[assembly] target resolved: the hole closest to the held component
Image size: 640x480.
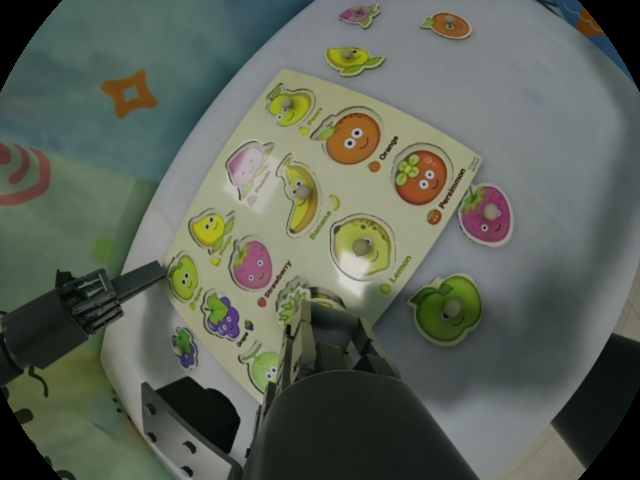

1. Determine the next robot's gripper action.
Swing the held component's tail end 3° left, pivoting on its leading end. Shift the held component 5.5 mm left and 7.1 mm up in the image. Then slide it straight in.
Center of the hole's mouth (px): (310, 312)
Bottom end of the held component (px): (314, 323)
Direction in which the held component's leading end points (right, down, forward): [0.27, 0.06, 0.96]
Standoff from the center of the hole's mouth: 5.4 mm
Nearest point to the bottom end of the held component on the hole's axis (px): (307, 314)
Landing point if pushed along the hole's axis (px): (316, 321)
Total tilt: 3°
